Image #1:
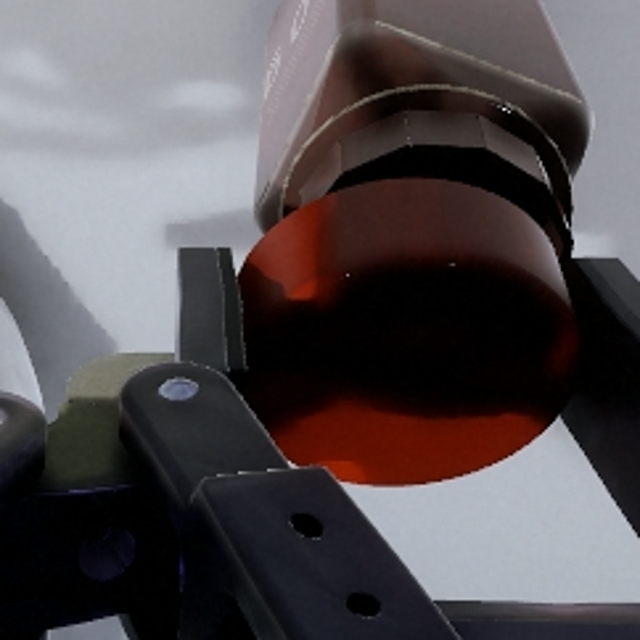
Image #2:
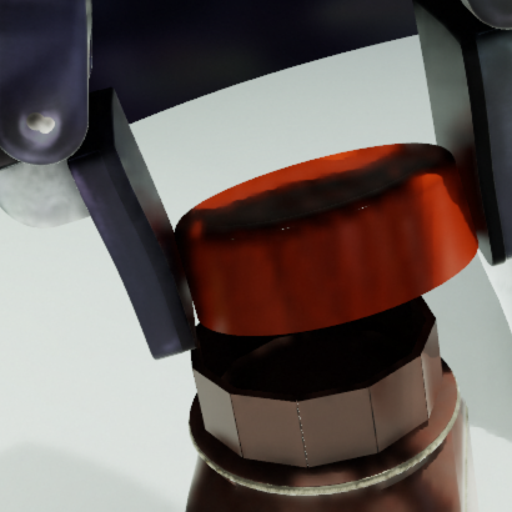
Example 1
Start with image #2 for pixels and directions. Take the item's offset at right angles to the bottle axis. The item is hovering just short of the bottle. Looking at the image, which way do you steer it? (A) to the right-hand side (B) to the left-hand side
B
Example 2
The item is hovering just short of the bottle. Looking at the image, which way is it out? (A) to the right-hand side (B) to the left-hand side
A
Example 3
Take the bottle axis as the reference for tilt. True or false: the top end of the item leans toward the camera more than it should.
False
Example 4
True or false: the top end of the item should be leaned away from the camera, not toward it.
False
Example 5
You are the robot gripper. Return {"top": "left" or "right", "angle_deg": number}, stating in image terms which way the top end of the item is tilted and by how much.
{"top": "left", "angle_deg": 6.0}
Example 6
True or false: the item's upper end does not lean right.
true
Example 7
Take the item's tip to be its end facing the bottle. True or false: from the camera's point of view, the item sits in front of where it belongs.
False
